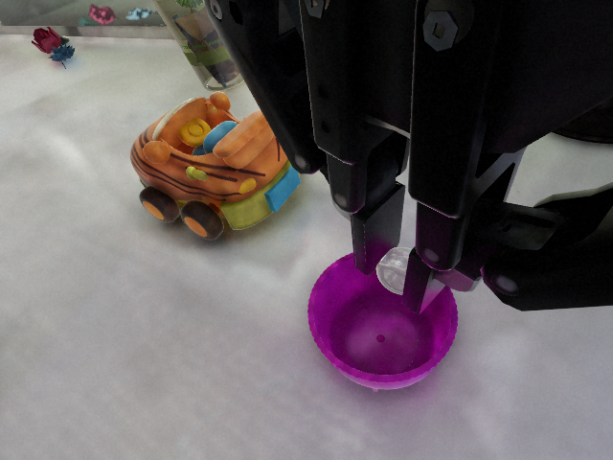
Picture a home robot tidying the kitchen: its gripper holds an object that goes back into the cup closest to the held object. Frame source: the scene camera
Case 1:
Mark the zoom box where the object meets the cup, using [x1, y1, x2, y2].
[200, 100, 540, 440]
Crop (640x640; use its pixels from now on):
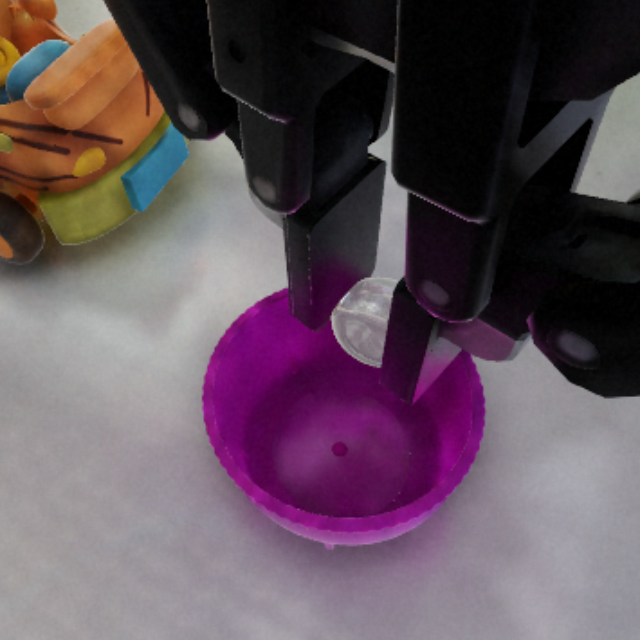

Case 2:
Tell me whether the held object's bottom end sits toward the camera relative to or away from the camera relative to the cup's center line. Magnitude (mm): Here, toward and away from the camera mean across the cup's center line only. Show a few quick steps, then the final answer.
Lower end at (381, 326), cup at (336, 386)
Gap along the axis ≈ 5.0 mm
Pushed straight in, it lands at (380, 339)
Its miss has a component of 48.6 px away from the camera
Scale that way ≈ 3.98 px/mm
Offset = 48.6 / 3.98 = 12.2 mm
Final answer: 12.2 mm away

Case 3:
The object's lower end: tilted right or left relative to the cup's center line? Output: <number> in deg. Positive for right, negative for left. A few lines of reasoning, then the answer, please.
Lower end at (381, 326)
10 mm back along its center line: (384, 302)
If it were straight, that would be at (382, 299)
The difference has a component of 2.1 px right
At about 5.05 px/mm, that's 2.1 / 5.05 = 0.4 mm
Its top leans asin(0.4 / 10) = 2° that way, so its lower end points left
Final answer: -2

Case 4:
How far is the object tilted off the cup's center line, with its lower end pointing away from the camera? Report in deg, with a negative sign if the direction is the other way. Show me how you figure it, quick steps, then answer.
If it were straight, the object would be seen about 34° from end-on
It's seen about 31° from end-on
Its top leans 34 - 31 = 3° toward the camera, so its lower end points away from the camera
Final answer: 3
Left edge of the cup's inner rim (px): (212, 379)
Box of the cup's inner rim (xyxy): [212, 285, 472, 516]
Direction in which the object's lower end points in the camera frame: [0.15, 0.61, 0.77]
